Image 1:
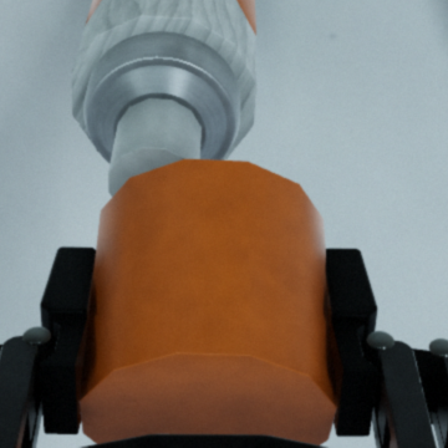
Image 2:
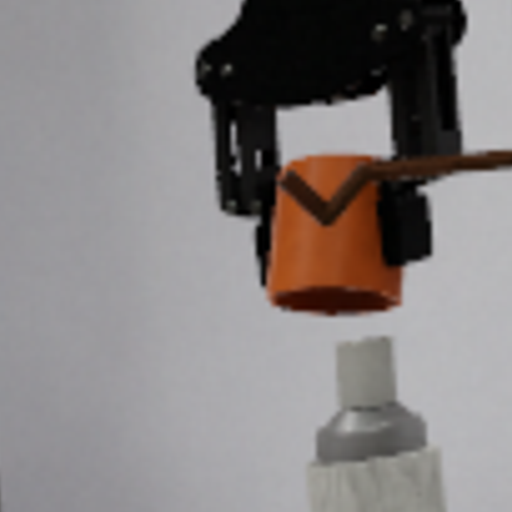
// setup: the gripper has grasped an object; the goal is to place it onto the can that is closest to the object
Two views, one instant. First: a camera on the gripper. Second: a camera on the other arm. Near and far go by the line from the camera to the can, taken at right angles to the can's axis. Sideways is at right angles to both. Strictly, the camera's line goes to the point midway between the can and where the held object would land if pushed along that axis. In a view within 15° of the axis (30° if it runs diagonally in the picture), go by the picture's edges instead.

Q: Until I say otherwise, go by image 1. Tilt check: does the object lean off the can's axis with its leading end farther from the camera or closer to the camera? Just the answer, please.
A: closer
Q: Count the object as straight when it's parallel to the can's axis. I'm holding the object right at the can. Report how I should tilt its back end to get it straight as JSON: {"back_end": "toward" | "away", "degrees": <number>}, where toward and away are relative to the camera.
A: {"back_end": "toward", "degrees": 14}
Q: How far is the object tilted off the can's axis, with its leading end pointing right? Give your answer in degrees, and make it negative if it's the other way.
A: -2
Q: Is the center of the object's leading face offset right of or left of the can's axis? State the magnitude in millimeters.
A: right, 12 mm
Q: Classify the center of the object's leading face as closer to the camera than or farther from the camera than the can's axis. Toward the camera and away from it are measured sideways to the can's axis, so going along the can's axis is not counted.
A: farther
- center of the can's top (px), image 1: x=153, y=185
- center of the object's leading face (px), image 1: x=211, y=231
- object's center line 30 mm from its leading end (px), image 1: x=208, y=369
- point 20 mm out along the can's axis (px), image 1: x=145, y=247
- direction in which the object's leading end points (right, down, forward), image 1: [0.00, -0.74, 0.68]
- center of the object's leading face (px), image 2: x=334, y=301
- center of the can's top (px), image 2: x=363, y=340
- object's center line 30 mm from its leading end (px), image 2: x=343, y=204
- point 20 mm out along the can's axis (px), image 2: x=360, y=272
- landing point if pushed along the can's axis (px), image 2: x=336, y=342
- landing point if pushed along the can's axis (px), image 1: x=212, y=194
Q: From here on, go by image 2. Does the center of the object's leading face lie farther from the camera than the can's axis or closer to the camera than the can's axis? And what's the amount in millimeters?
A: farther, 9 mm
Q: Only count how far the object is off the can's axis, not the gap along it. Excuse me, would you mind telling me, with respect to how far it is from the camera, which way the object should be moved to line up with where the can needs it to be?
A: Nearer the camera
